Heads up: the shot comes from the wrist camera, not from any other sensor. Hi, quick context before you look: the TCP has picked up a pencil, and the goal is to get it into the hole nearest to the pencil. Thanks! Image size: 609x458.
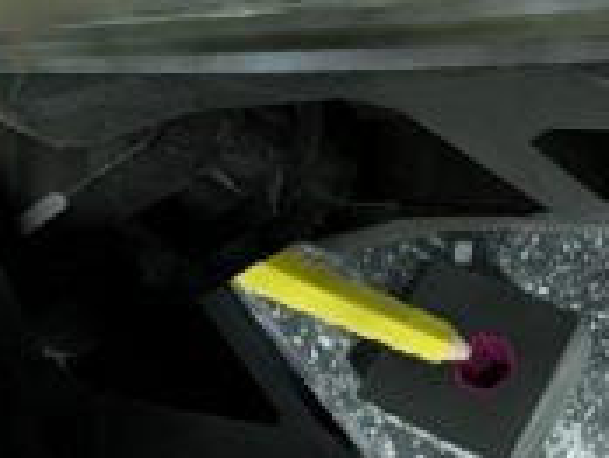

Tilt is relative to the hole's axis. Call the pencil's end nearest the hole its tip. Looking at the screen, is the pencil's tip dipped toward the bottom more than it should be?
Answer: Yes
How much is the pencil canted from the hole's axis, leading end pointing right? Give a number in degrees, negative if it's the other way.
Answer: 23
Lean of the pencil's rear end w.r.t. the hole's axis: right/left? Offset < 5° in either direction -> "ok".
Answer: Left
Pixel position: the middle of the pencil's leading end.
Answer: (477, 356)
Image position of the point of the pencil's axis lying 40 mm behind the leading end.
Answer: (323, 293)
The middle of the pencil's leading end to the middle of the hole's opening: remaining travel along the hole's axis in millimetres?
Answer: Hard to tell when looking along the axis: probably 0 to 18 mm. A side view would settle it.
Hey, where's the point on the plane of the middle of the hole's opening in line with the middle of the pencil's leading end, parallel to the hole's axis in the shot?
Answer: (482, 362)
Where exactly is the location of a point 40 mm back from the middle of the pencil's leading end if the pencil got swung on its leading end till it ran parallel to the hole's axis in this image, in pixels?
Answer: (430, 295)
